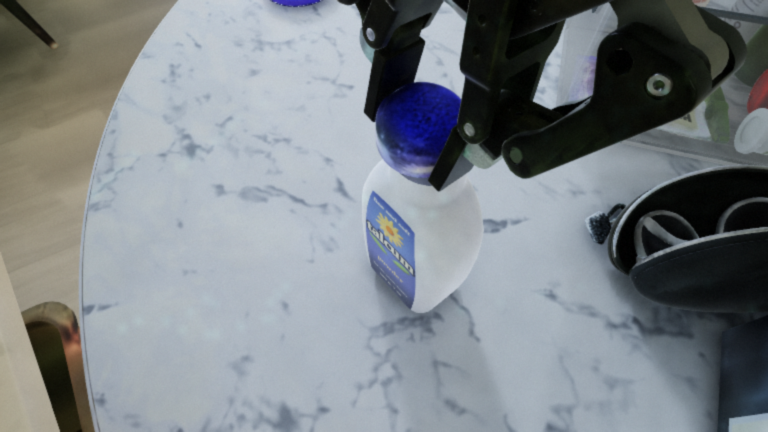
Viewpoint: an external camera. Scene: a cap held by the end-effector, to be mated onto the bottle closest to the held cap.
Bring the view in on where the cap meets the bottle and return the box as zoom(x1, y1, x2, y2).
zoom(310, 60, 520, 270)
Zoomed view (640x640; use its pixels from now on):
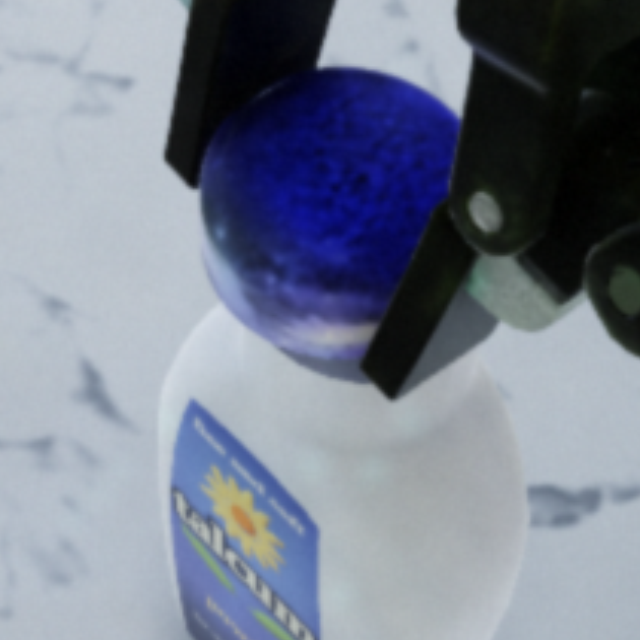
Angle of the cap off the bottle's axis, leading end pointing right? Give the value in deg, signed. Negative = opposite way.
-1
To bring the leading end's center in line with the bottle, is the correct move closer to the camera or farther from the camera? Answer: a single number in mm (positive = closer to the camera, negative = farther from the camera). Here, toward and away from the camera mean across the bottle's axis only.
4
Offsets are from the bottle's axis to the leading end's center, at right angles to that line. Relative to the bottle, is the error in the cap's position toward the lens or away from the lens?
Away from the lens
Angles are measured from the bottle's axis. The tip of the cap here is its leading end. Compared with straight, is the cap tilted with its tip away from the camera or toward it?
It's tilted with its tip away from the camera.
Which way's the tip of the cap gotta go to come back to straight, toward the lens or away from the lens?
Toward
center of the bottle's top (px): (367, 281)
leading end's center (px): (336, 238)
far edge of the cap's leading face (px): (352, 124)
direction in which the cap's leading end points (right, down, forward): [0.00, 0.36, 0.93]
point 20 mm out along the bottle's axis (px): (381, 188)
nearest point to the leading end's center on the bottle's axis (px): (370, 264)
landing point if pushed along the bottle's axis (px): (334, 256)
